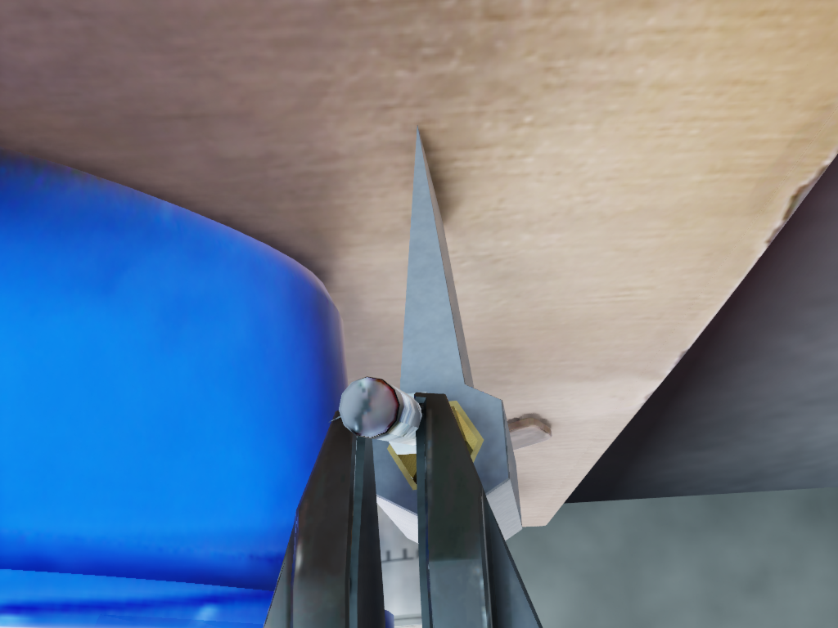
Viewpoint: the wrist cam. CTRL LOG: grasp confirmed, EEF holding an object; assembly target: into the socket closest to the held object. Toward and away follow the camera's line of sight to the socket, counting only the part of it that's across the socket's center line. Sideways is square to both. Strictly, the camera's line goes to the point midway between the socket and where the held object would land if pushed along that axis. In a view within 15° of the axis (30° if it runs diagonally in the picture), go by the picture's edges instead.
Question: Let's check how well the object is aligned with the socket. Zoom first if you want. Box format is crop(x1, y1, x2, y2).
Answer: crop(310, 270, 580, 540)
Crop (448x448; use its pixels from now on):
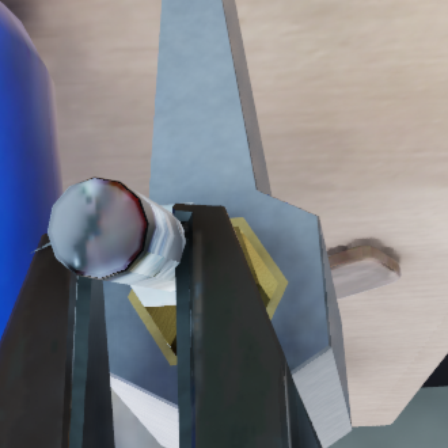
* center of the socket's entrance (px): (207, 289)
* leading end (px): (173, 255)
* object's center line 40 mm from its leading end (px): (111, 233)
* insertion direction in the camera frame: [0.16, 0.43, 0.89]
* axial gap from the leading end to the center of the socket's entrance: 8.1 mm
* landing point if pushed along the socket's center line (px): (185, 278)

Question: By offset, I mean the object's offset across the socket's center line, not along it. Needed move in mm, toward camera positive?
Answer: 2.3 mm

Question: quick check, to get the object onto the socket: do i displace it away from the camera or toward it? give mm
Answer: toward the camera, 2.3 mm

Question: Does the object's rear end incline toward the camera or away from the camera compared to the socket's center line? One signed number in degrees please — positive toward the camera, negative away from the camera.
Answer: 15
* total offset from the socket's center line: 2.8 mm
